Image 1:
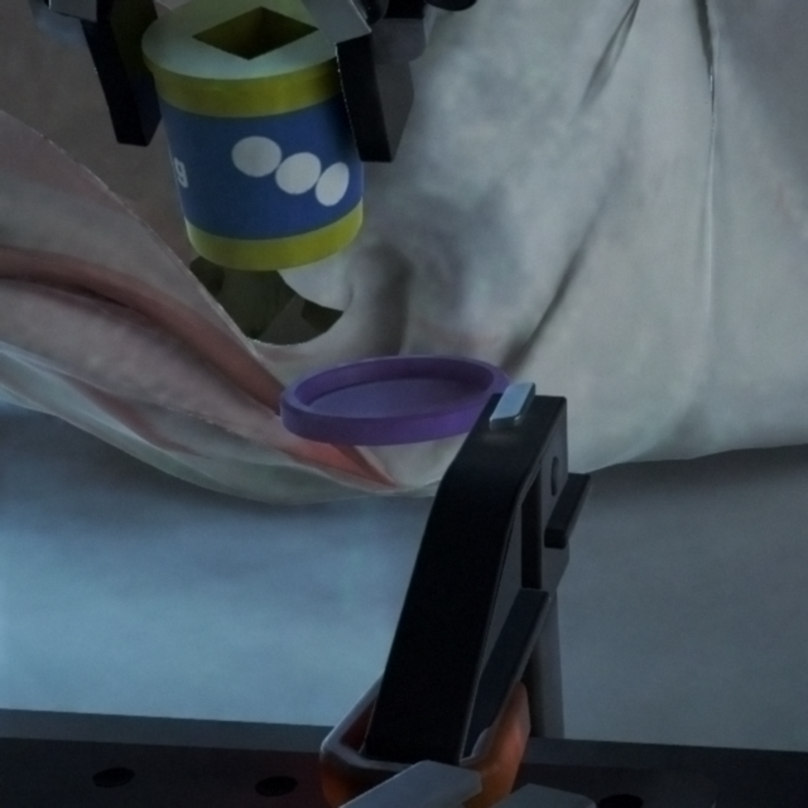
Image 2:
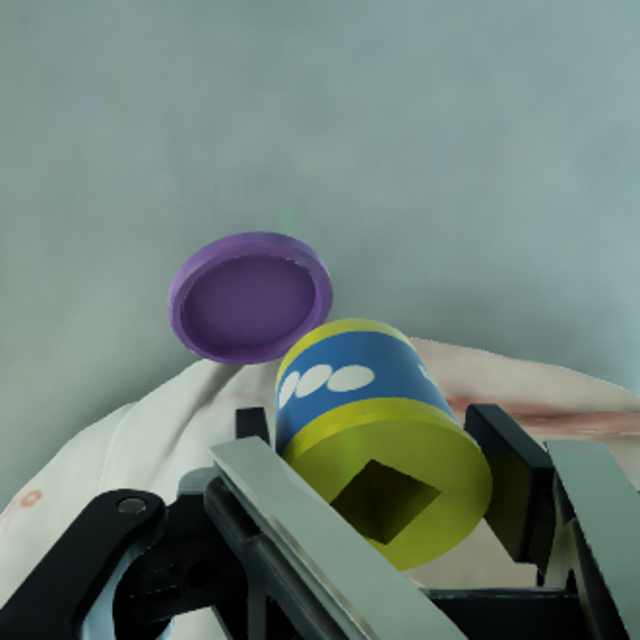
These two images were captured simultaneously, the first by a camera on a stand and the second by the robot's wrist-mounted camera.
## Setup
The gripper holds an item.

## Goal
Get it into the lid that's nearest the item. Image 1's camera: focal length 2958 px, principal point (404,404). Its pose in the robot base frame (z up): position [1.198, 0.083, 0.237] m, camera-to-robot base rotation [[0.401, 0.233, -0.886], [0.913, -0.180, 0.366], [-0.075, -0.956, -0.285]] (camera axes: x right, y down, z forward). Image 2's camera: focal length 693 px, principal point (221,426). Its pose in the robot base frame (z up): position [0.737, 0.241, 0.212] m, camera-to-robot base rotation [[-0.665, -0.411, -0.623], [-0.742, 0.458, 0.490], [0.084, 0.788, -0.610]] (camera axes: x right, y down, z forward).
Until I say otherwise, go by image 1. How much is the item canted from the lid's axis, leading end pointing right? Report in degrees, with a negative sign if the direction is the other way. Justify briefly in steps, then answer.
Leading end at (276,230)
30 mm back along its center line: (262,107)
If it were straight, that would be at (264,96)
The difference has a component of 2.3 px left
At about 4.65 px/mm, that's 2.3 / 4.65 = 0.5 mm
Its tail end leans asin(0.5 / 30) = 1° that way, so its leading end points right
=> +1

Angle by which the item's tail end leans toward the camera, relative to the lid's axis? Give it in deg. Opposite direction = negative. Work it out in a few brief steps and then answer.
If it were straight, the item would be seen about 77° from end-on
It's seen about 62° from end-on
Its tail end leans 77 - 62 = 15° toward the camera, so its leading end points away from the camera
=> +15

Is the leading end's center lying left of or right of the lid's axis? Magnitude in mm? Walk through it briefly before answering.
Leading end at (276,230), lid at (394,385)
Gap along the axis ≈ 37.6 mm
Pushed straight in, it lands at (290,395)
Its miss has a component of 103.6 px left
Scale that way ≈ 4.49 px/mm
Offset = 103.6 / 4.49 = 23.1 mm
=> left, 23.1 mm
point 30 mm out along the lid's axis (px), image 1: (383,254)
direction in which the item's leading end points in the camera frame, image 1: [0.08, 0.85, 0.52]
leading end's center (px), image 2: (346,377)
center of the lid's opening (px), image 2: (251,311)
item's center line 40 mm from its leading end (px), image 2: (373,478)
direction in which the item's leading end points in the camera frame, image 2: [-0.01, -0.62, 0.78]
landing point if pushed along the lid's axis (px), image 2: (322,285)
